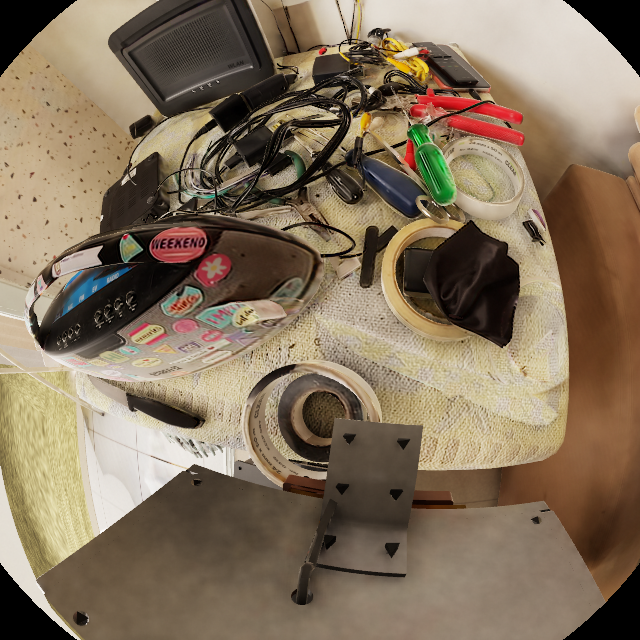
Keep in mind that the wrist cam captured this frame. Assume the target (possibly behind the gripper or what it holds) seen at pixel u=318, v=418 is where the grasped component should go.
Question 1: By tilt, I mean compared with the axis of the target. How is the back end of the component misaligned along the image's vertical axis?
Tilted down
